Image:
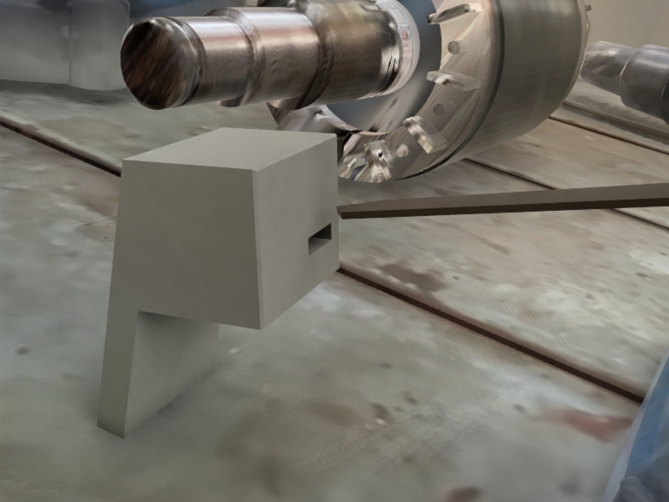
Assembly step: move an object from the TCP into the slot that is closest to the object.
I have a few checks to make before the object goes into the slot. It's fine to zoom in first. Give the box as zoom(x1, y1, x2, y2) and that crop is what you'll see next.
zoom(250, 150, 500, 400)
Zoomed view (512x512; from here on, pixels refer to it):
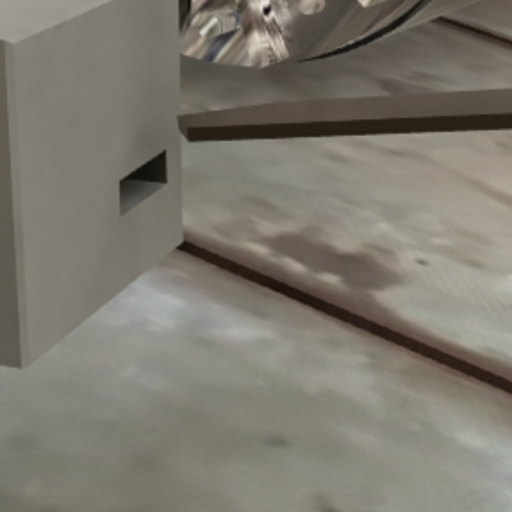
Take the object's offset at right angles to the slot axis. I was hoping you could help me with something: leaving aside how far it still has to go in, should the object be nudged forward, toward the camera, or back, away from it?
back
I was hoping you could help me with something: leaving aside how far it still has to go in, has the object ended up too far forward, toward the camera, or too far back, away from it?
forward
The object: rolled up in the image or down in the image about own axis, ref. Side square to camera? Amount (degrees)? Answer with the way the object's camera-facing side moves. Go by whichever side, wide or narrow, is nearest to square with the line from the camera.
down, 13 deg
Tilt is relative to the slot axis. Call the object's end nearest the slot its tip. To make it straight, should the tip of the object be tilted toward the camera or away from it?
The tip should be tilted 5° toward the camera.
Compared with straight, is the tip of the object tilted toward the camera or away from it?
The tip is tilted 5° away from the camera.
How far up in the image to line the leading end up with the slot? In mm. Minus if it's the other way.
-6.6
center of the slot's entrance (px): (143, 182)
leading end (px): (174, 124)
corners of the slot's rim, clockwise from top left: (118, 180), (166, 149), (167, 183), (120, 217)
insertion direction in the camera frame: [-0.92, -0.11, 0.38]
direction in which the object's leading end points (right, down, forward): [-0.89, 0.02, 0.45]
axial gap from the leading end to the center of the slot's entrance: 4.2 mm
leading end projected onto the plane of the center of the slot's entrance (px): (139, 121)
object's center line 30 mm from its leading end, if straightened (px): (447, 150)
